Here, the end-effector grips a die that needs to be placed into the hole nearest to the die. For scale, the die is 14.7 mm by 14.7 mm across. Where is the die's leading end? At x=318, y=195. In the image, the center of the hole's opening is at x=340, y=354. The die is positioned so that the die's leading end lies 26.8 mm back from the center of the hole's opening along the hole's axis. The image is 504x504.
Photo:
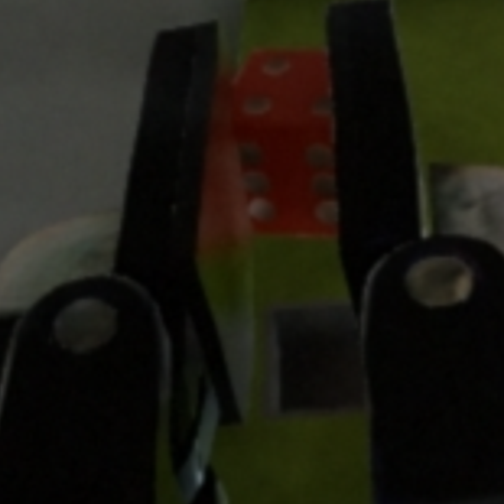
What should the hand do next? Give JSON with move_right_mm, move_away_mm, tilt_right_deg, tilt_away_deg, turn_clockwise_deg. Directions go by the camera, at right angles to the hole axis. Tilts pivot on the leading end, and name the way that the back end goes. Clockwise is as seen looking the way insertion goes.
{"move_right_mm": 0.4, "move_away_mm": 0.3, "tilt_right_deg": 4, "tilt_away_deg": -2, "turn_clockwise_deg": -14}
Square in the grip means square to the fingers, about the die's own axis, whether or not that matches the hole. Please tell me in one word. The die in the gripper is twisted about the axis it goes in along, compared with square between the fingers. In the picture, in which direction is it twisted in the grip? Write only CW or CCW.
CW
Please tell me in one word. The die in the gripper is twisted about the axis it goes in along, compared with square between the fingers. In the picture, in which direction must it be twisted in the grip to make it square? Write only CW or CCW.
CCW
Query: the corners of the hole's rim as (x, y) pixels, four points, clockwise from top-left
x=272, y=309, x=404, y=300, x=414, y=402, x=270, y=412
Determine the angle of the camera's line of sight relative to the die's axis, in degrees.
52 degrees
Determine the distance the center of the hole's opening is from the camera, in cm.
14.6 cm
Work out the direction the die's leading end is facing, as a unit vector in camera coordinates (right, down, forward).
[0.10, 0.86, 0.50]
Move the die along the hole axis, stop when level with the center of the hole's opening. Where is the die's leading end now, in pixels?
x=337, y=356
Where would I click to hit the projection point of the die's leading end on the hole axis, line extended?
x=321, y=193
